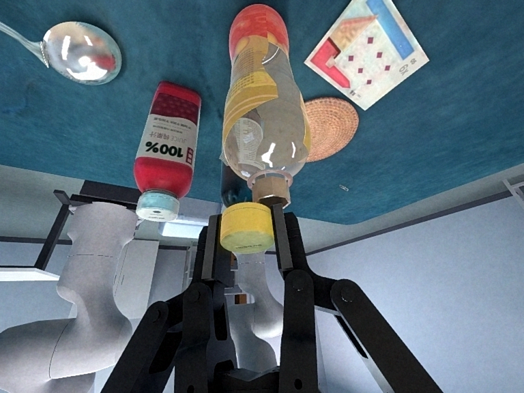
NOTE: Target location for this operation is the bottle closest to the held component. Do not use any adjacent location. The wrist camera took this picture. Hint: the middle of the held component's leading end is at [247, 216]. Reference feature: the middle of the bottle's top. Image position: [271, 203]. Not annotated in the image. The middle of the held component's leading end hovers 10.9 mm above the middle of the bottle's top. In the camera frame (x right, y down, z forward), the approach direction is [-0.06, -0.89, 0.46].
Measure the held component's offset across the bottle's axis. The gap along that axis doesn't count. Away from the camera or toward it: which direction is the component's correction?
Away from the camera.
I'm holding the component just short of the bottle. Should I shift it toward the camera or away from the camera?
I should shift it away from the camera.
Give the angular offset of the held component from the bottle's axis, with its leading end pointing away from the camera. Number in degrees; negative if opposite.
10
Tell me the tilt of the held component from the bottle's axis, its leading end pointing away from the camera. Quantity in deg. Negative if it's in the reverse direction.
10
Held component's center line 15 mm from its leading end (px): [248, 240]
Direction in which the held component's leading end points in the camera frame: [-0.06, -0.79, 0.61]
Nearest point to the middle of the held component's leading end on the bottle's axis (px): [273, 219]
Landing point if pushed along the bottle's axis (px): [247, 200]
